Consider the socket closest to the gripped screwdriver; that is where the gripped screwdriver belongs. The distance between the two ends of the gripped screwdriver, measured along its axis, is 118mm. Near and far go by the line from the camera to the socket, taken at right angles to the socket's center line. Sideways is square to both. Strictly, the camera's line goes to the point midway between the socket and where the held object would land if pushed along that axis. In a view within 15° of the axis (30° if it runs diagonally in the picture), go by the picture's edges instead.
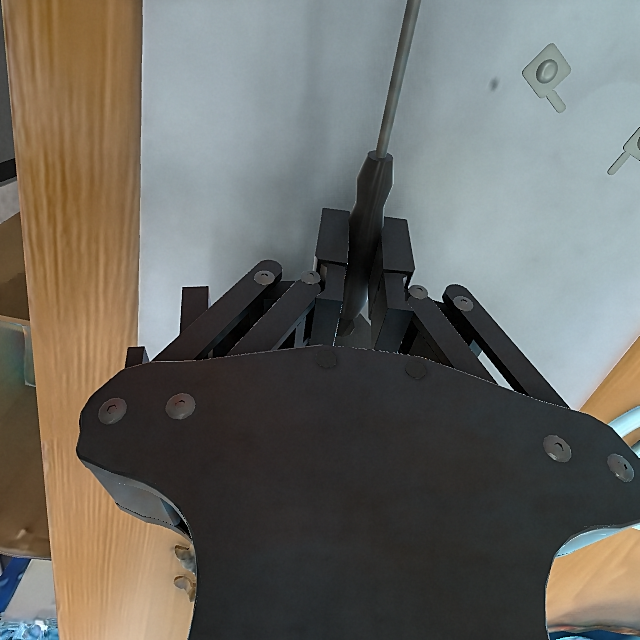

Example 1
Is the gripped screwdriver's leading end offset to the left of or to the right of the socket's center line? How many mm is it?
Right, 1.7 mm
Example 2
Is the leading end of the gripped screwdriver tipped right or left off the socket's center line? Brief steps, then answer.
Leading end at x=346, y=312
50 mm back along its center line: x=380, y=155
If it were straight, that would be at x=433, y=171
The difference has a component of 53.4 px left
At about 4.38 px/mm, that's 53.4 / 4.38 = 12.2 mm
Its rear end leans asin(12.2 / 50) = 14° that way, so its leading end points right
So: Right
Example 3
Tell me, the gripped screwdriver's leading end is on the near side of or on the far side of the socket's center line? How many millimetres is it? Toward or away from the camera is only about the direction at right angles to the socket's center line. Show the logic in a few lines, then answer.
Leading end at x=346, y=312, socket at x=335, y=320
Gap along the axis ≈ 0.7 mm
Pushed straight in, it lands at x=345, y=314
Its miss has a component of 9.9 px to the far side
Scale that way ≈ 2.14 px/mm
Offset = 9.9 / 2.14 = 4.6 mm
So: Far side, 4.6 mm
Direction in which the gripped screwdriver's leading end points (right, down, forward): [-0.11, 0.70, 0.71]
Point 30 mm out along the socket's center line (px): x=380, y=245
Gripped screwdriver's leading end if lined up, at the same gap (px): x=336, y=318
